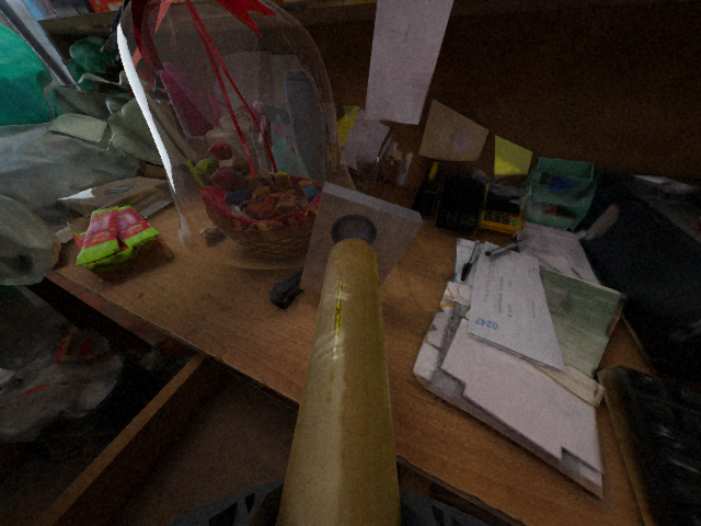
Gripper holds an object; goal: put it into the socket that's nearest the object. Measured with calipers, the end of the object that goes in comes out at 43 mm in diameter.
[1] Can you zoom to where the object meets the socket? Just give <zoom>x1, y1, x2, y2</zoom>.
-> <zoom>260, 180, 600, 520</zoom>
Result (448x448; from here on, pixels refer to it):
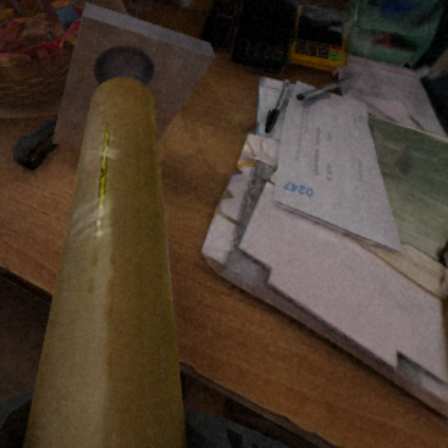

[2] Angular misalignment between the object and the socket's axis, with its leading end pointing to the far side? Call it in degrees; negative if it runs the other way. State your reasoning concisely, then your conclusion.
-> Leading end at [122, 101]
50 mm back along its center line: [119, 159]
If it were straight, that would be at [120, 163]
The difference has a component of 3.5 px to the near side
At about 1.06 px/mm, that's 3.5 / 1.06 = 3.3 mm
Its tail end leans asin(3.3 / 50) = 4° that way, so its leading end points to the far side
Answer: 4

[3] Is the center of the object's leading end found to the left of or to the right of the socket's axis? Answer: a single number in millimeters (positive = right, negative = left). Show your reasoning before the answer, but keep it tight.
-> Leading end at [122, 101], socket at [123, 71]
Gap along the axis ≈ 35.2 mm
Pushed straight in, it lands at [123, 71]
Its miss has a component of 0.2 px right
Scale that way ≈ 1.28 px/mm
Offset = 0.2 / 1.28 = 0.2 mm
Answer: 0.2

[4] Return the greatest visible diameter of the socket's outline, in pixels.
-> 60

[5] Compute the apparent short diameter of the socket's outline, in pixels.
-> 49

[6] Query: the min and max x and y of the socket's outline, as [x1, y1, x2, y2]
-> [93, 45, 153, 94]

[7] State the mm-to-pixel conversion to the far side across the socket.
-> 1.0

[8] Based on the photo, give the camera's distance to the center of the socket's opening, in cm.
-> 21.2 cm

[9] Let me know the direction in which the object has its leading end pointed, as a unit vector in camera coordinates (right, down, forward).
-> [0.04, -0.65, 0.76]
